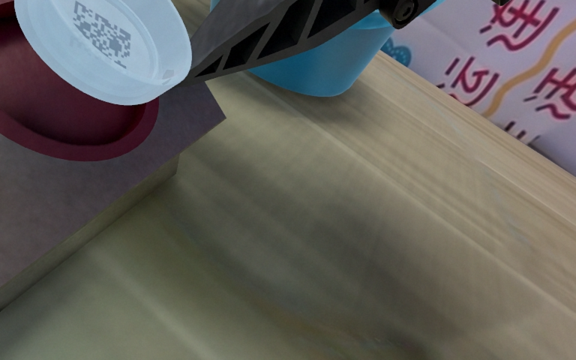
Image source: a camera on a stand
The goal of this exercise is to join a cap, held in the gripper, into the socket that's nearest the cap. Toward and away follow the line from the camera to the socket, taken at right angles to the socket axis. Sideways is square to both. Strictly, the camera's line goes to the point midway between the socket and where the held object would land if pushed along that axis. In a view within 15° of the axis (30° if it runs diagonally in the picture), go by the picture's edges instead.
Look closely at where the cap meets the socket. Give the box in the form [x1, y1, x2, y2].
[0, 0, 280, 280]
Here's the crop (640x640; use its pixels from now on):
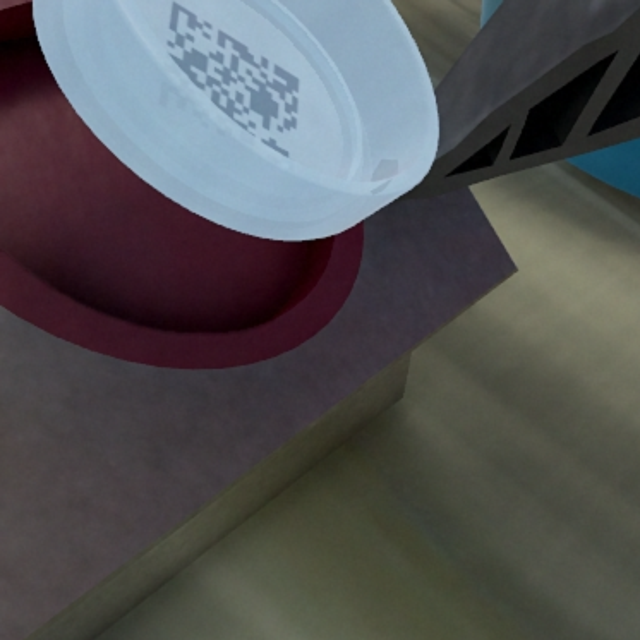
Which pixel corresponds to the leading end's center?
(231, 96)
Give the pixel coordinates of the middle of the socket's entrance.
(172, 172)
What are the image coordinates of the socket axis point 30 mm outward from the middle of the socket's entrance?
(307, 37)
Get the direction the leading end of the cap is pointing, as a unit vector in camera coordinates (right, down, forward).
[-0.83, 0.27, 0.49]
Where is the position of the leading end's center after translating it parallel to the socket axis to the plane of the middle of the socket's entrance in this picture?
(190, 139)
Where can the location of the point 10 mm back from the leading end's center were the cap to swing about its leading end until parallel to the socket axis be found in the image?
(276, 49)
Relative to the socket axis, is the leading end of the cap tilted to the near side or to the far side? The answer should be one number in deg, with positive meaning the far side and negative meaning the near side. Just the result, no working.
-8
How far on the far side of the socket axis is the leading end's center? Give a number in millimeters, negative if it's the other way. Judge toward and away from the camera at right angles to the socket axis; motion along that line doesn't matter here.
+4.7
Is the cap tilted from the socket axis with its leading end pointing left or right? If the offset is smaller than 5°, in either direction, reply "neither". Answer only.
neither
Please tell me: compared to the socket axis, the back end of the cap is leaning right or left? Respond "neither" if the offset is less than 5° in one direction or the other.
neither
